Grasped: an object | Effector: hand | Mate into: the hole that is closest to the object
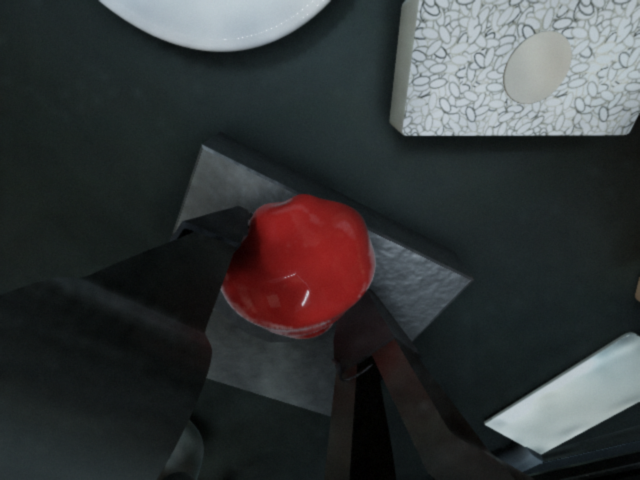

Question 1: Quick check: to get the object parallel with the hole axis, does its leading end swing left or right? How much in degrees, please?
6° right
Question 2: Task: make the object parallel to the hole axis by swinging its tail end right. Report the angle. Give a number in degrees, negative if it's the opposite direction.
-6
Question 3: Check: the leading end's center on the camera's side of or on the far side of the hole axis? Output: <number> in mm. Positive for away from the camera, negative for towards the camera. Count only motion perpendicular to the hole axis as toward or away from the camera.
-23.4
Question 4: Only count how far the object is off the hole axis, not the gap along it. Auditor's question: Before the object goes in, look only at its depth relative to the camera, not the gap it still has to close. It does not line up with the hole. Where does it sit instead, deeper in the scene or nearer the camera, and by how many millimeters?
Nearer the camera, 23.4 mm
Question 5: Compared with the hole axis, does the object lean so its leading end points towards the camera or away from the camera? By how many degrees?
2° away
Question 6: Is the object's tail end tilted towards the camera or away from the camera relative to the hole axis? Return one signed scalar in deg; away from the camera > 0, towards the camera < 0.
-2
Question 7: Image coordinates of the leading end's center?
(300, 265)
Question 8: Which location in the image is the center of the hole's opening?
(272, 295)
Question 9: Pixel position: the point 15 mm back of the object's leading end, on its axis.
(302, 291)
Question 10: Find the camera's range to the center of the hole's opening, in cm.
13.0 cm
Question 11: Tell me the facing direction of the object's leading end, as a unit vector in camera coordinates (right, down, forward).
[-0.10, -0.49, 0.87]
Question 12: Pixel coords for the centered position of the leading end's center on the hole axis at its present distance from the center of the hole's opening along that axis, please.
(269, 309)
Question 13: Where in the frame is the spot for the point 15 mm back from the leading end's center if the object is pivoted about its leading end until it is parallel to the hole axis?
(297, 292)
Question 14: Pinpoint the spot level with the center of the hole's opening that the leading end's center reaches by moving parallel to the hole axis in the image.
(301, 252)
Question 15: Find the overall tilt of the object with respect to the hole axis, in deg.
6
